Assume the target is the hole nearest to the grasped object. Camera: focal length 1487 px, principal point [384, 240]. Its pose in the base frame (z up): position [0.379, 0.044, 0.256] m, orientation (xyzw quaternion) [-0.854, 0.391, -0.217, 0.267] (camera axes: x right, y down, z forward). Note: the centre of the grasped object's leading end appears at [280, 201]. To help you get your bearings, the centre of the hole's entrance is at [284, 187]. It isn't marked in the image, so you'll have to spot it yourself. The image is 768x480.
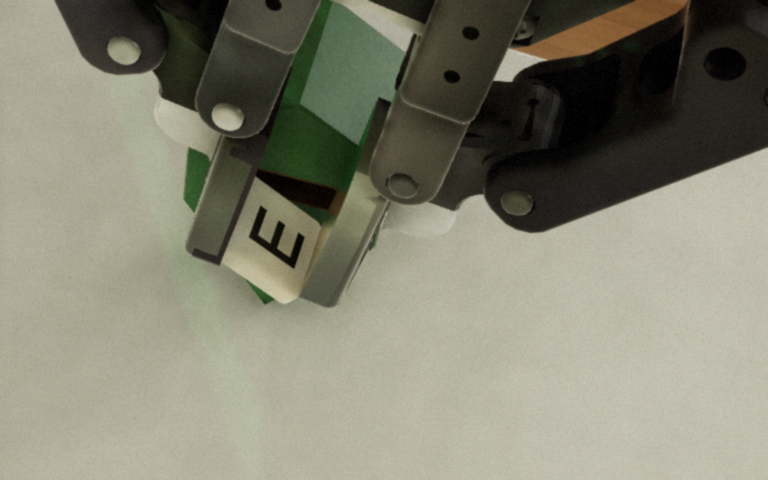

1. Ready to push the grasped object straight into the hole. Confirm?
No. Twist the grasped object 32 degrees counterclockwise, as seen from its back end. Then guide it straight in.
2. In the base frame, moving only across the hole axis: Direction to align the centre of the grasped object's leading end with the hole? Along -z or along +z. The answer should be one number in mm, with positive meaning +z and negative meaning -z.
-0.1
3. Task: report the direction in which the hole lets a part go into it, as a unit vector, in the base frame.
[0.89, 0.45, 0.00]
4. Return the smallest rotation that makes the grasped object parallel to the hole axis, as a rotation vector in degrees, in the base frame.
[-1, 1, 2]
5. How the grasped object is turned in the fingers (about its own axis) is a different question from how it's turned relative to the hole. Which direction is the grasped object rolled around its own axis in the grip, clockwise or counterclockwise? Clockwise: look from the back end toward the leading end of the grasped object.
Clockwise
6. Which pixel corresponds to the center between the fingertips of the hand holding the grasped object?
[267, 250]
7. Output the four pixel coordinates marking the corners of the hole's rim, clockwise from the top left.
[235, 163], [338, 190], [333, 211], [232, 185]
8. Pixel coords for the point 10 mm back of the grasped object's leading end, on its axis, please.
[266, 240]
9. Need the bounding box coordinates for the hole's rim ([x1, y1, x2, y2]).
[232, 163, 338, 211]
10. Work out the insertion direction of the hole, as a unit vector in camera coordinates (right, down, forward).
[0.19, -0.74, 0.65]
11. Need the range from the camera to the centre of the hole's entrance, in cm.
28.9 cm
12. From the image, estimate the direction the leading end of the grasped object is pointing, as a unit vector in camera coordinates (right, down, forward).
[0.21, -0.75, 0.63]
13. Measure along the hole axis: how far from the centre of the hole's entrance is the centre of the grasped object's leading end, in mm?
3.9 mm
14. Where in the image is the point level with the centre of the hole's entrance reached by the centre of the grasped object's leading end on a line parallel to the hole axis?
[285, 187]
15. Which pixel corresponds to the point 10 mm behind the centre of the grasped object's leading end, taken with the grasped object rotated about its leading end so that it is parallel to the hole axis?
[268, 240]
